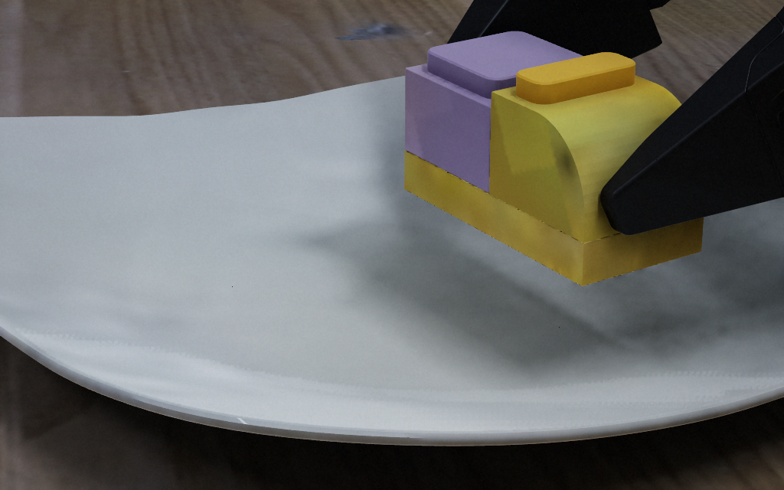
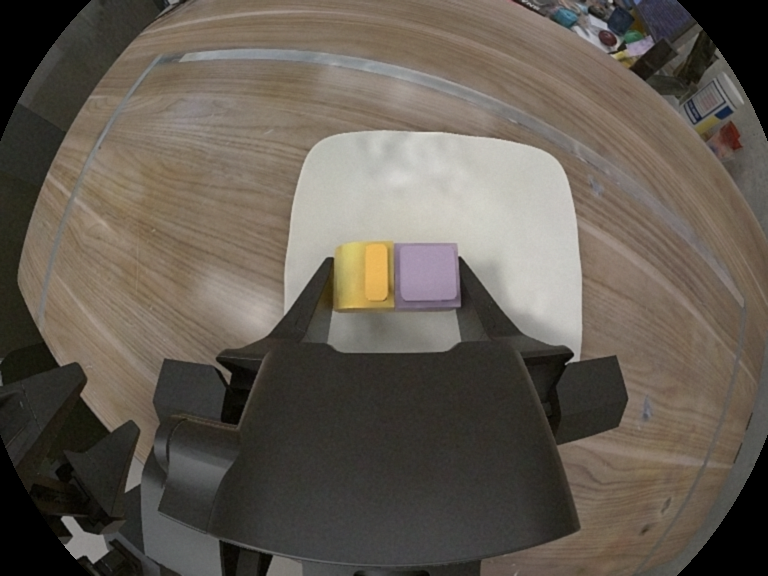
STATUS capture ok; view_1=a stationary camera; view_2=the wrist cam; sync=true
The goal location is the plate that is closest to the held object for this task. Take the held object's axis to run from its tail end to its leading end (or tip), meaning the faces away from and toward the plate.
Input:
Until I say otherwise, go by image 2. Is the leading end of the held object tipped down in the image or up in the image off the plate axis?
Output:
down

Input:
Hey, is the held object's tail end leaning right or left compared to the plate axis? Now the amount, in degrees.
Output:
left, 1 deg

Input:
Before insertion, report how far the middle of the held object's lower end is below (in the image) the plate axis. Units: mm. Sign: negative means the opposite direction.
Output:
9.3
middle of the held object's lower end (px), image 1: (547, 219)
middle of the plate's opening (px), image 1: (419, 235)
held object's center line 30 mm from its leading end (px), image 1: (551, 88)
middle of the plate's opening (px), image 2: (447, 272)
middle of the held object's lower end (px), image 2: (393, 285)
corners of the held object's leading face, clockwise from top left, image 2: (339, 259), (446, 258), (449, 311), (339, 313)
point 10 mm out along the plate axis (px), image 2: (450, 270)
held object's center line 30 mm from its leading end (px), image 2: (394, 274)
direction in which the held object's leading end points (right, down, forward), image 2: [0.03, 0.16, 0.99]
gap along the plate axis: 13.7 mm
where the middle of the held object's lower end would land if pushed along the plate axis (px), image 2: (393, 287)
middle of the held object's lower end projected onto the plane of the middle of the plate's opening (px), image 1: (542, 278)
